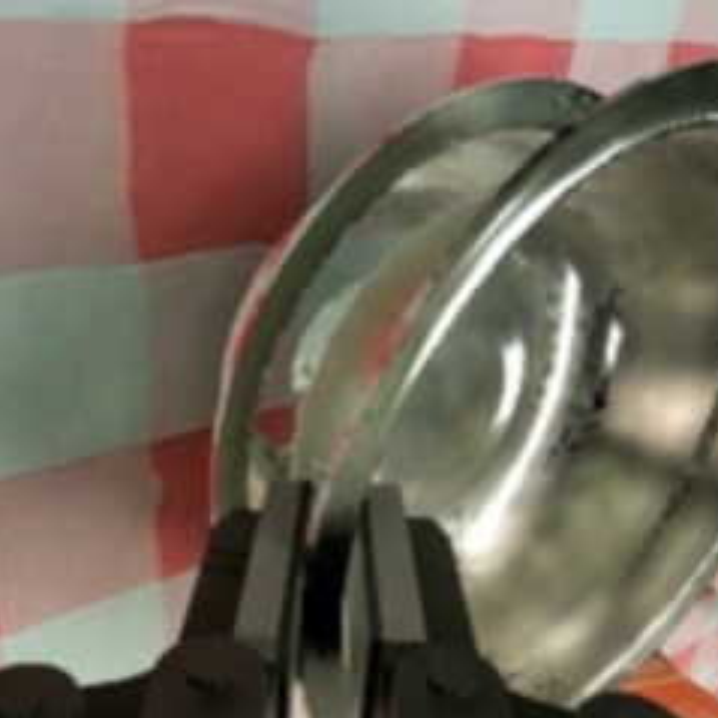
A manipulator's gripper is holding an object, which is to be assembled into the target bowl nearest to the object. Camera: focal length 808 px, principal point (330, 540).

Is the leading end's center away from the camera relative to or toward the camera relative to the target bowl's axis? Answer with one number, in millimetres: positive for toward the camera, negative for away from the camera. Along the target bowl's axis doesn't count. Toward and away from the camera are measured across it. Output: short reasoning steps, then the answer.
Leading end at (443, 403), target bowl at (471, 420)
Gap along the axis ≈ 1.6 mm
Pushed straight in, it lands at (438, 400)
Its miss has a component of 38.7 px toward the camera
Scale that way ≈ 2.8 px/mm
Offset = 38.7 / 2.8 = 13.8 mm
So: 13.8
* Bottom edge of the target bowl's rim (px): (343, 641)
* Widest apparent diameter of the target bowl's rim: 561 px
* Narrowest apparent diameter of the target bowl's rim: 335 px
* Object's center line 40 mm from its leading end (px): (595, 486)
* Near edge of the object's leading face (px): (332, 341)
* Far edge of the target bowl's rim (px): (583, 482)
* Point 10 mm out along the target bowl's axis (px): (504, 438)
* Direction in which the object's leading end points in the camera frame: [-0.59, -0.48, 0.65]
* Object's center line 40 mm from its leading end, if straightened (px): (595, 487)
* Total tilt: 1°
